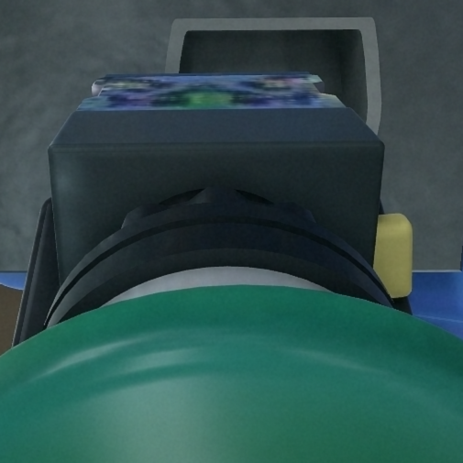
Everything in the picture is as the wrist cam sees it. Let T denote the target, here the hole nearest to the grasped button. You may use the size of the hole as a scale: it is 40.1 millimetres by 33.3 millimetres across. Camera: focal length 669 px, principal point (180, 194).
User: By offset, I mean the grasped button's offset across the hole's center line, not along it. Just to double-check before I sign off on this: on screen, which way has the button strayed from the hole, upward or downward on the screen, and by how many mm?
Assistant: Downward, 2.0 mm
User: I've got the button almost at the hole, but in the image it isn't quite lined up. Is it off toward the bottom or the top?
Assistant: bottom
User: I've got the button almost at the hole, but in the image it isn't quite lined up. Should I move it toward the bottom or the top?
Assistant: top
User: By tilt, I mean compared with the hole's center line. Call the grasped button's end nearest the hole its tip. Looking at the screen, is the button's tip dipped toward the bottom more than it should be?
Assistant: No
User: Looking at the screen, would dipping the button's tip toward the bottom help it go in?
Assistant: Yes
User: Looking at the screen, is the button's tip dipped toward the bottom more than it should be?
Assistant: No
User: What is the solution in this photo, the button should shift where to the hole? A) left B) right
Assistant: B
